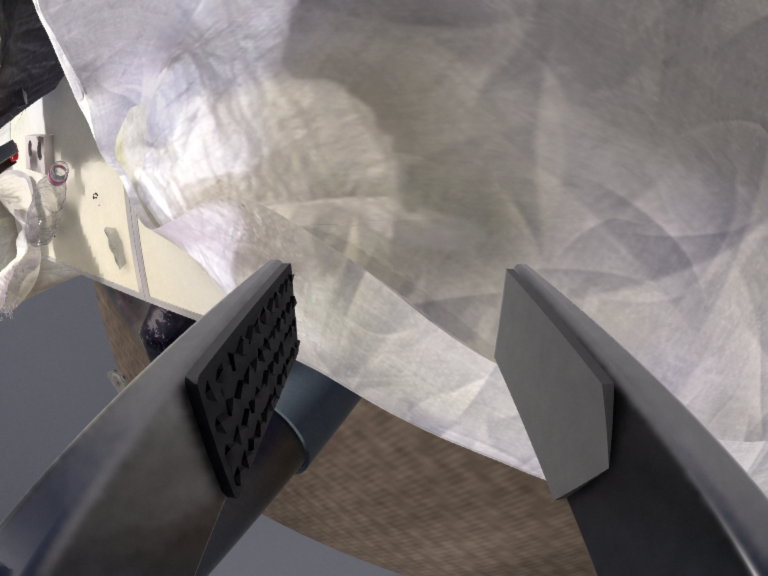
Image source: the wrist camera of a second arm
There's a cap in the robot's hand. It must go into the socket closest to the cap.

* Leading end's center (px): (16, 151)
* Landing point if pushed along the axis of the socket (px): (30, 148)
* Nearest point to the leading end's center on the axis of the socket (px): (16, 152)
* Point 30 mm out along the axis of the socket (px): (15, 152)
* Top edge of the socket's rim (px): (29, 140)

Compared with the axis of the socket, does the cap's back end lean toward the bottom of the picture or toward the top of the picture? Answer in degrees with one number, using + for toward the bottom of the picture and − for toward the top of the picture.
6
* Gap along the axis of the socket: 26.4 mm

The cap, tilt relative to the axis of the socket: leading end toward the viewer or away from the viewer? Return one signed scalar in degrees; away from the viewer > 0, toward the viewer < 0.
-1
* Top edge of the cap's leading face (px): (15, 142)
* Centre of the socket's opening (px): (30, 149)
